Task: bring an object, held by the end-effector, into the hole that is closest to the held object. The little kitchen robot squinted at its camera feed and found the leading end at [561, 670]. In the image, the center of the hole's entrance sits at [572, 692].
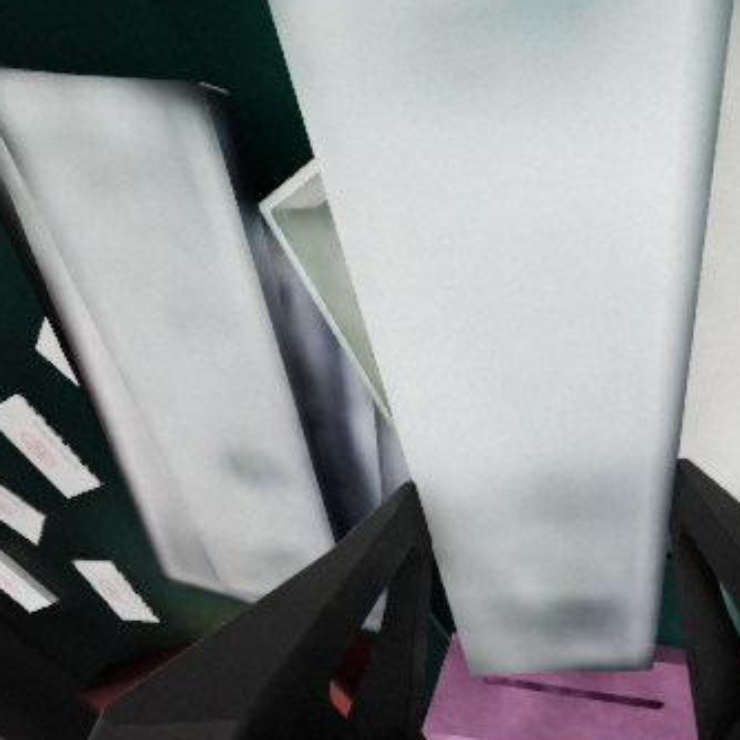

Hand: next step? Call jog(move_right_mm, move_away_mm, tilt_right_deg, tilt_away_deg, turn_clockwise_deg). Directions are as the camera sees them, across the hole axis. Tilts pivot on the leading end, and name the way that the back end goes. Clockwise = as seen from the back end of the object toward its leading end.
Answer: jog(3.3, -5.1, 1, -13, 10)
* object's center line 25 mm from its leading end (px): [556, 617]
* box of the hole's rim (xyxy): [483, 674, 664, 710]
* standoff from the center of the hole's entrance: 6.7 mm
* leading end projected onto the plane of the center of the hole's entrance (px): [561, 678]
